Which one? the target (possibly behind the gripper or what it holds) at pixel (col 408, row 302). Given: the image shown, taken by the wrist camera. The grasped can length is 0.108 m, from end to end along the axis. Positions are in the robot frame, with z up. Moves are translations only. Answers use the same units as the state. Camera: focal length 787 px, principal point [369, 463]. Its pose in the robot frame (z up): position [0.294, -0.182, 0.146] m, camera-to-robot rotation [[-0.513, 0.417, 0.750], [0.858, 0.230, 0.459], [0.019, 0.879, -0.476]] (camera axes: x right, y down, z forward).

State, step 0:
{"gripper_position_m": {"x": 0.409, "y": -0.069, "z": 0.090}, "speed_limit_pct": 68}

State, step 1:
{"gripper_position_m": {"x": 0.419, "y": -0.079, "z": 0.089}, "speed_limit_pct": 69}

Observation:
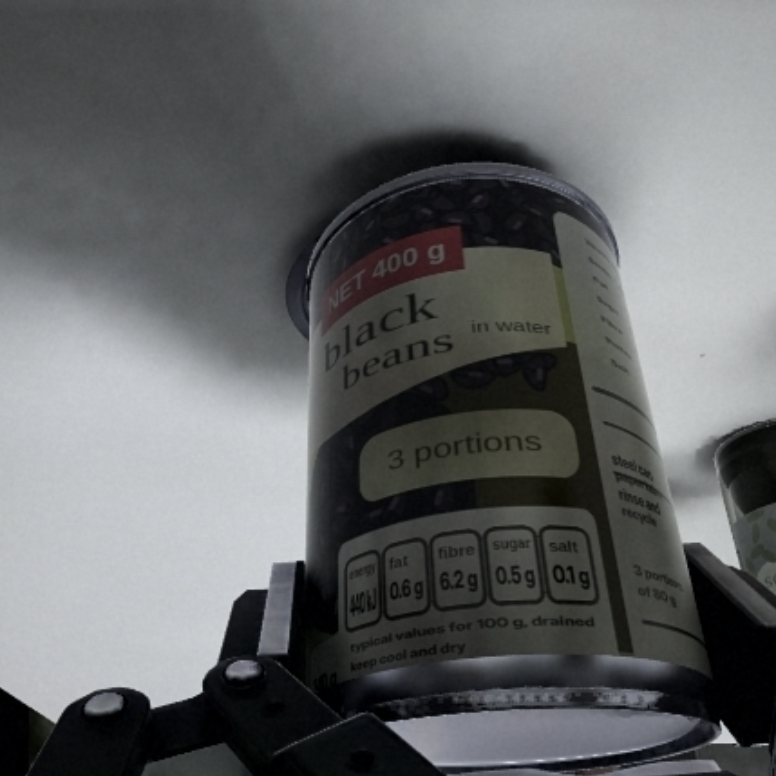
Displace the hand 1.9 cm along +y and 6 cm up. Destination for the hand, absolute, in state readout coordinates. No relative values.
{"x": 0.419, "y": -0.060, "z": 0.149}
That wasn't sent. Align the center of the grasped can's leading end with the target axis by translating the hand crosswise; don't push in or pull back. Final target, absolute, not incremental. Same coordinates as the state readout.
{"x": 0.442, "y": -0.078, "z": 0.089}
